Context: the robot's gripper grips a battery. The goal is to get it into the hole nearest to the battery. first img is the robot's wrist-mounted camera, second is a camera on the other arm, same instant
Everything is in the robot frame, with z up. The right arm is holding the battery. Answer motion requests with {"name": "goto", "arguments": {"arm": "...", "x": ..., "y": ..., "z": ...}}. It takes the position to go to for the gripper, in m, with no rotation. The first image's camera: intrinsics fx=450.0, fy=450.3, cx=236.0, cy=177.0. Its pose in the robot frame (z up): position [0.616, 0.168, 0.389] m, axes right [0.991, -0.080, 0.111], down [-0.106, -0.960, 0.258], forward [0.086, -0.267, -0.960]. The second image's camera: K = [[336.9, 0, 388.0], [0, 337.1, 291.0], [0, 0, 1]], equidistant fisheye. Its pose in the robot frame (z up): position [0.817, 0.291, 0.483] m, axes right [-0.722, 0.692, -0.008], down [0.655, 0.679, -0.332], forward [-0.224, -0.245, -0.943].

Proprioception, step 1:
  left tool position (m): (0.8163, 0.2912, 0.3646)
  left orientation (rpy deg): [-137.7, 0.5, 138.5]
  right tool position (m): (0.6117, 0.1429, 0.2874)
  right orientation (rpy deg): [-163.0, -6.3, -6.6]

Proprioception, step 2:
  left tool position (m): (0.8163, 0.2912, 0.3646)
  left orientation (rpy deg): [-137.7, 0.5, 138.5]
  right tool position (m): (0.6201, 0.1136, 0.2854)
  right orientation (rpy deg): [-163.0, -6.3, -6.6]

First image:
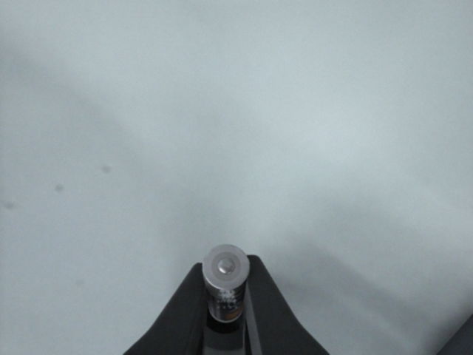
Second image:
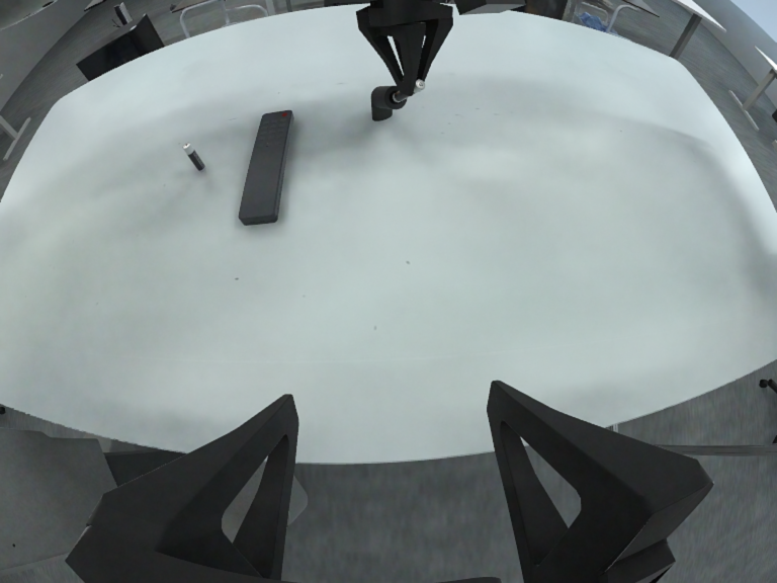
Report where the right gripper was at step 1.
(0.6117, 0.1429, 0.2874)
